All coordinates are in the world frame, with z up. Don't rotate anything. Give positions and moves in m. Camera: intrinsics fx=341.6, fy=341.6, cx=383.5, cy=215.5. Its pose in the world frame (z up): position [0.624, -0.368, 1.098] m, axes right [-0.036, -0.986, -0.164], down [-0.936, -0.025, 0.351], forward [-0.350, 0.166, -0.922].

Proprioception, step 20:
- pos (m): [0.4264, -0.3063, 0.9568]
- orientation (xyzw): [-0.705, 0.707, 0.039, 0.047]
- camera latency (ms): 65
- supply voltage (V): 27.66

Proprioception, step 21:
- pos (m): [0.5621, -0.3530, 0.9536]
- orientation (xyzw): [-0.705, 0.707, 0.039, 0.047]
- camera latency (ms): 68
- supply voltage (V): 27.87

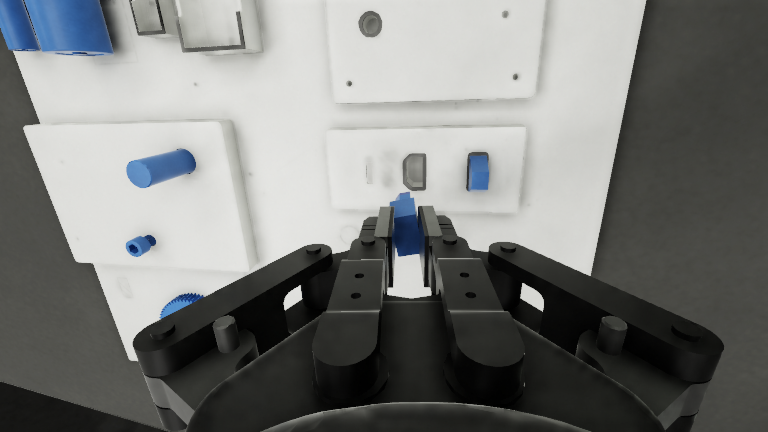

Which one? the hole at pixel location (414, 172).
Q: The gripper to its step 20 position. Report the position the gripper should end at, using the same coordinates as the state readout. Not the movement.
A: [0.4264, -0.3063, 0.9568]
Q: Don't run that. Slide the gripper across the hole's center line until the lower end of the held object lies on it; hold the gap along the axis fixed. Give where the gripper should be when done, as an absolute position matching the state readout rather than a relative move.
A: [0.5726, -0.3549, 0.9536]
